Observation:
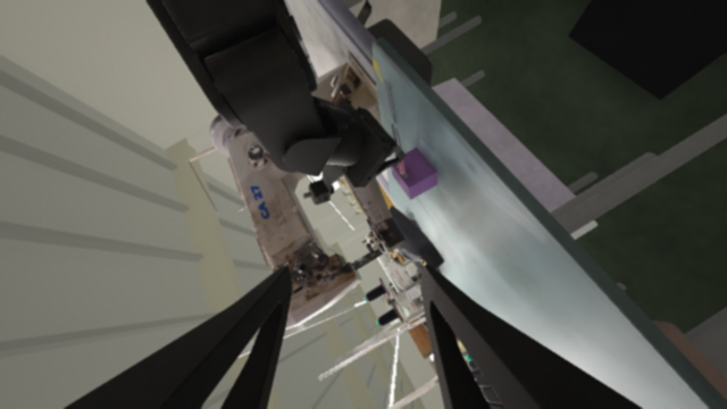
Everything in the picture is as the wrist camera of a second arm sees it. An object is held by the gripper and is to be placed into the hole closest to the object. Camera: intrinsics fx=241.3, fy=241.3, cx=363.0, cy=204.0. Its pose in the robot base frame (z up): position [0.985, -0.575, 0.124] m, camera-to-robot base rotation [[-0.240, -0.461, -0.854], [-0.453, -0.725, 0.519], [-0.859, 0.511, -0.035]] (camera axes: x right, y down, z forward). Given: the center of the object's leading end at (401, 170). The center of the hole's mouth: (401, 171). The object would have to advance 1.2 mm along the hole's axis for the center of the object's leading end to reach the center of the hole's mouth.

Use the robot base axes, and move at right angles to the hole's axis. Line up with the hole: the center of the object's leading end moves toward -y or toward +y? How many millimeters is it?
Unclear from this view: somewhere between 2.0 mm -y and 8.0 mm +y. A closer look or another angle would help.
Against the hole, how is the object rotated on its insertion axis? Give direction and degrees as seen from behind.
Clockwise 11°
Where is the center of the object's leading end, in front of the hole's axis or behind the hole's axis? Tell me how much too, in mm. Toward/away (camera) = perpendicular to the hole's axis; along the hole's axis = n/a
Unclear from this view: probably between 6.0 mm in front and 5.0 mm behind. A closer look or another angle would help.
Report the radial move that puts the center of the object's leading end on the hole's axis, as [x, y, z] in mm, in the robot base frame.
[0.0, -0.2, 0.4]
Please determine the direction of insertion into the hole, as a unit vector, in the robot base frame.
[-1.00, 0.00, 0.00]
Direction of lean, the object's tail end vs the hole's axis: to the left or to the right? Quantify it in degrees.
0°
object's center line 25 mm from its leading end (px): (400, 162)
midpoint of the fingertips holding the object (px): (397, 151)
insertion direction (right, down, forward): [0.24, 0.46, 0.85]
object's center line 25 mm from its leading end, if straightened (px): (400, 162)
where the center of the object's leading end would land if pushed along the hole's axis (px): (401, 171)
